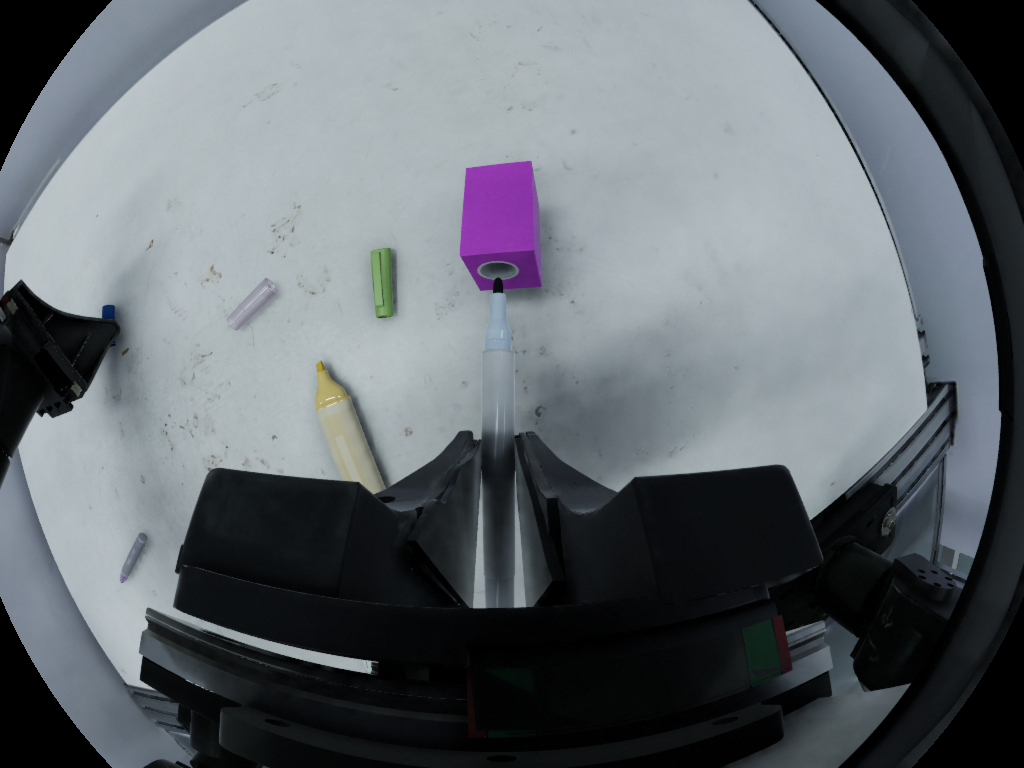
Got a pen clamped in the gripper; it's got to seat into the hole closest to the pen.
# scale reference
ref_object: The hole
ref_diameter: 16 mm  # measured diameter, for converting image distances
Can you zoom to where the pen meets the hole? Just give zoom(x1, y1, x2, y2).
zoom(380, 220, 570, 410)
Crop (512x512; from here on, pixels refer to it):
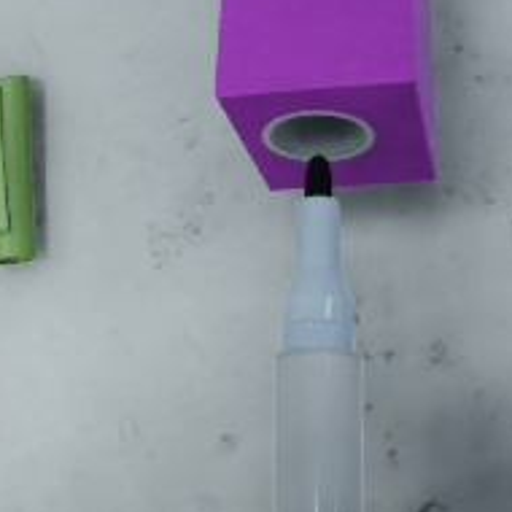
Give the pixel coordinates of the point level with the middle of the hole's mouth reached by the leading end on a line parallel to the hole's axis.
[319, 106]
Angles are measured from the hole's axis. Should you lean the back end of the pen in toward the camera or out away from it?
toward
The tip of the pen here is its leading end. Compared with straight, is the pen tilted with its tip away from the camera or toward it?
It's tilted with its tip toward the camera.
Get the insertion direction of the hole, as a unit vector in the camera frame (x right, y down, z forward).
[0.00, -0.98, 0.18]
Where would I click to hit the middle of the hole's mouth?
[318, 137]
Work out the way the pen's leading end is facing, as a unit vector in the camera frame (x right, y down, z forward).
[0.00, -1.00, 0.07]
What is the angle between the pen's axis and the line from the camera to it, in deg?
70
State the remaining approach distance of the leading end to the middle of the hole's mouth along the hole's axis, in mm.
8.6 mm
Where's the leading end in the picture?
[318, 155]
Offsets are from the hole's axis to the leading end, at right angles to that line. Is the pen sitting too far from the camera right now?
No
